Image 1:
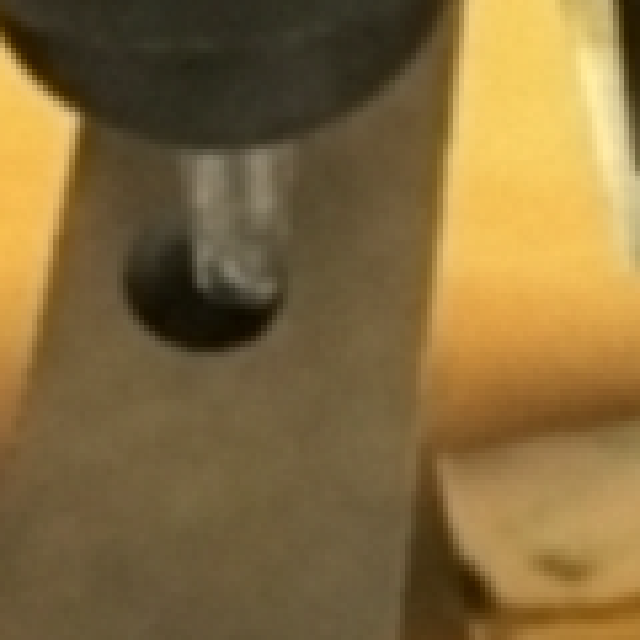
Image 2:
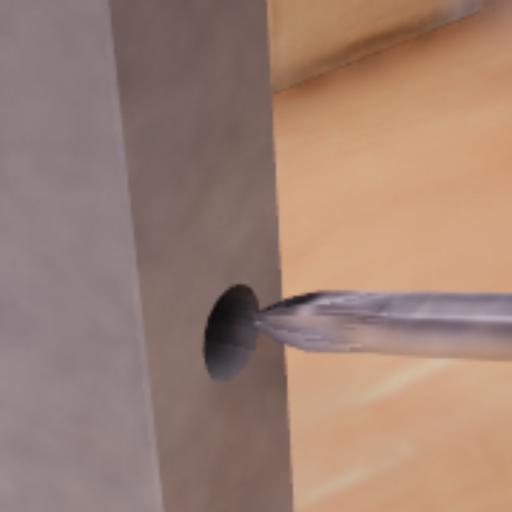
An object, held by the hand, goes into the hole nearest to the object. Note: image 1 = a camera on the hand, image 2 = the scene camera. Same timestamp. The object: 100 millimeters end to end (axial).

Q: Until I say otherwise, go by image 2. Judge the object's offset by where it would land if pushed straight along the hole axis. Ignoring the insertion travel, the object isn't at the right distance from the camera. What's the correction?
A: Move it farther from the camera.
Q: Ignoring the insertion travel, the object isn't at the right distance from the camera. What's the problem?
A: It's too close to the camera.
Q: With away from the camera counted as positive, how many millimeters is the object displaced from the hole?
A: -4 mm
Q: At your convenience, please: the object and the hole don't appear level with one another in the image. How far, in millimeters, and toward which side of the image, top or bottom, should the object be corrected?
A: Toward the bottom, 2 mm
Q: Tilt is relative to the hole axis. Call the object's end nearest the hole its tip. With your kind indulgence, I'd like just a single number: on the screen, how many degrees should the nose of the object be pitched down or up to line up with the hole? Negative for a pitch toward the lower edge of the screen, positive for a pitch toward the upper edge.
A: +8°
